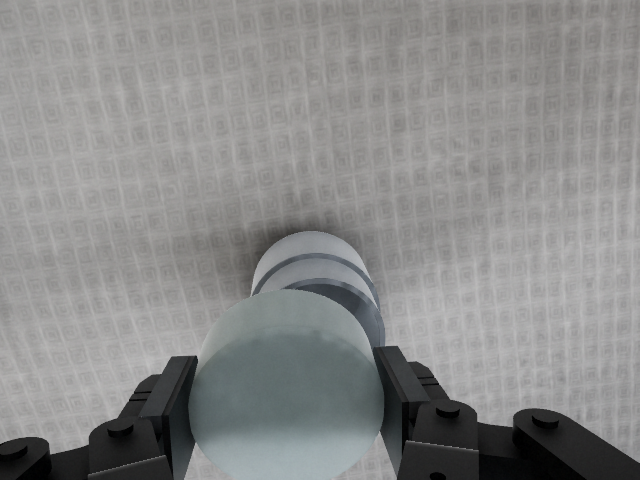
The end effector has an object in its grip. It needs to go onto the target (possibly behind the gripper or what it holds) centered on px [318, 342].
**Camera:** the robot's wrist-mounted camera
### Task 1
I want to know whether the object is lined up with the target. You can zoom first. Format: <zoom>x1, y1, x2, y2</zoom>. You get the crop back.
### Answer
<zoom>120, 170, 420, 470</zoom>
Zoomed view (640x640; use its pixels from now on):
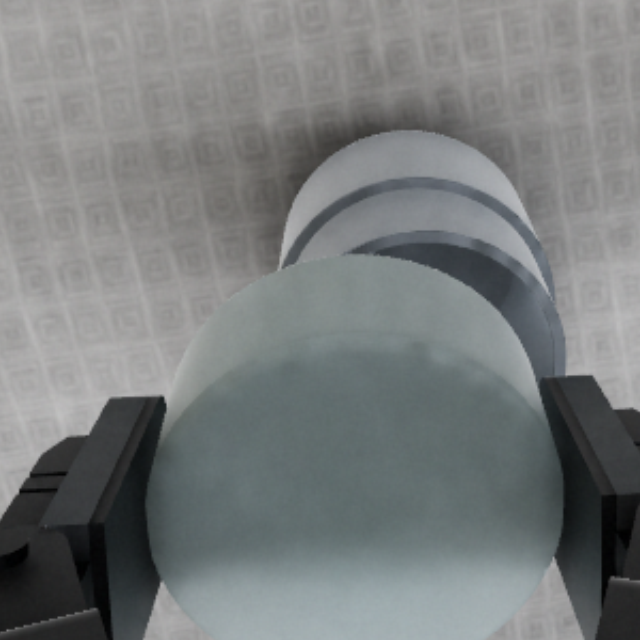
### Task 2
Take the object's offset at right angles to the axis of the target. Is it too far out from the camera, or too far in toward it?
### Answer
Too far in toward the camera, 0.8 mm.
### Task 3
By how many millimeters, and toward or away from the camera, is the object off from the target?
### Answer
0.8 mm toward the camera.
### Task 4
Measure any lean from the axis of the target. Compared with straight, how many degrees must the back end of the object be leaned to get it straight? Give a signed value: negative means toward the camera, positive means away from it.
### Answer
-5°
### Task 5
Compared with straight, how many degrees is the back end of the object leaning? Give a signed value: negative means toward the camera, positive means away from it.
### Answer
+5°
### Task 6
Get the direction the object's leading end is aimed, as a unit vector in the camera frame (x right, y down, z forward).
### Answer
[-0.07, -0.35, 0.93]
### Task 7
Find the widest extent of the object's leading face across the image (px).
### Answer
367 px
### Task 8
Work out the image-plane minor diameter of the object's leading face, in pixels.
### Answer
310 px
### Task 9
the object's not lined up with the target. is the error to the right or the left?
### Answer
to the left
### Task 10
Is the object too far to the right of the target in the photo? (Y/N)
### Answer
N
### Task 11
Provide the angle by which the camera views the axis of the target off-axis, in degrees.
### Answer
27°
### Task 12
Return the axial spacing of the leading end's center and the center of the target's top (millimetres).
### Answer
15.5 mm
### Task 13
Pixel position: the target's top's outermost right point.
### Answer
(567, 355)
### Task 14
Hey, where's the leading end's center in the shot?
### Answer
(355, 418)
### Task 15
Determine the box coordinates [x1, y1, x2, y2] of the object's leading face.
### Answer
[170, 254, 537, 564]
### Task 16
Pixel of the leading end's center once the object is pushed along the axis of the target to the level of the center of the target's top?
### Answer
(355, 367)
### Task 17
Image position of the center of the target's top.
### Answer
(423, 367)
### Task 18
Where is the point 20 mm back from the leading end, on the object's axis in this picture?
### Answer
(358, 512)
